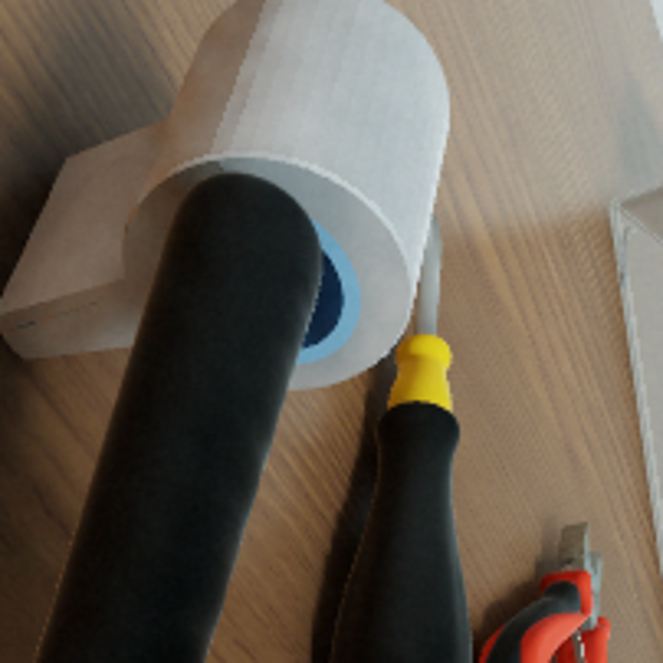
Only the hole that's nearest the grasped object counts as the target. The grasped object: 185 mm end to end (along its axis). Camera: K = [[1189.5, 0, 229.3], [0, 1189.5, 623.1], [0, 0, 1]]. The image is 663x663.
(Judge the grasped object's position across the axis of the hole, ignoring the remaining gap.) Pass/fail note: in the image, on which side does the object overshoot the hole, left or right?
Left
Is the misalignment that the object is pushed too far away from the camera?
No
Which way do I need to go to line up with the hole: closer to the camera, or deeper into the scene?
Deeper into the scene.
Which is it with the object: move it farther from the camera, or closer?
Move it farther from the camera, 8.3 mm.
